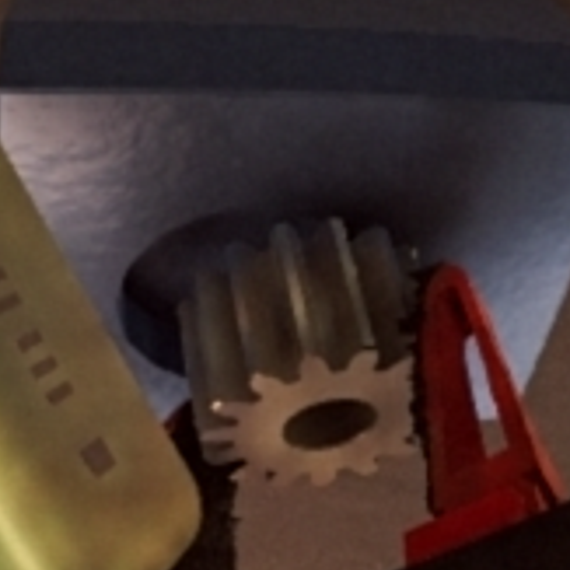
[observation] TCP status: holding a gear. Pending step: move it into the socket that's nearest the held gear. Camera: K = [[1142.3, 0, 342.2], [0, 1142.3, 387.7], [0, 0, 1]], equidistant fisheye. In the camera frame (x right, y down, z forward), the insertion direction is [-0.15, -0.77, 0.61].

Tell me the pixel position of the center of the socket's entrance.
(243, 303)
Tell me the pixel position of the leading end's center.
(301, 298)
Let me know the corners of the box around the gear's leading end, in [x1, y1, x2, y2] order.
[177, 216, 422, 367]
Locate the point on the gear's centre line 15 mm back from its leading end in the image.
(317, 371)
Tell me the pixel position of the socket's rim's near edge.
(226, 210)
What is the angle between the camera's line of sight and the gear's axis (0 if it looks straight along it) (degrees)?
55
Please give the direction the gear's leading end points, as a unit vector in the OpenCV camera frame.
[-0.20, -0.84, 0.51]
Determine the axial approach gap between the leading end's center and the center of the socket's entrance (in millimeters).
4
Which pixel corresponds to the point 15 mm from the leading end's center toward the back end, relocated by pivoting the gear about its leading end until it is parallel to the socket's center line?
(313, 365)
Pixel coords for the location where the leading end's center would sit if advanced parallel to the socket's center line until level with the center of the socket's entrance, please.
(298, 282)
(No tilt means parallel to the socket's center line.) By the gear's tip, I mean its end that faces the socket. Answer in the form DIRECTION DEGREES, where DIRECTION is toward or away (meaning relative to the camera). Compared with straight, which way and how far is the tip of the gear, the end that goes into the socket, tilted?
toward 7
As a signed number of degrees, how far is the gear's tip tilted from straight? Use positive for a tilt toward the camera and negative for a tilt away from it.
+7°
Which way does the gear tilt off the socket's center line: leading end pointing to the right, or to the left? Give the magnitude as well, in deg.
3 deg left
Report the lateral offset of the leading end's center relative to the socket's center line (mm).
10
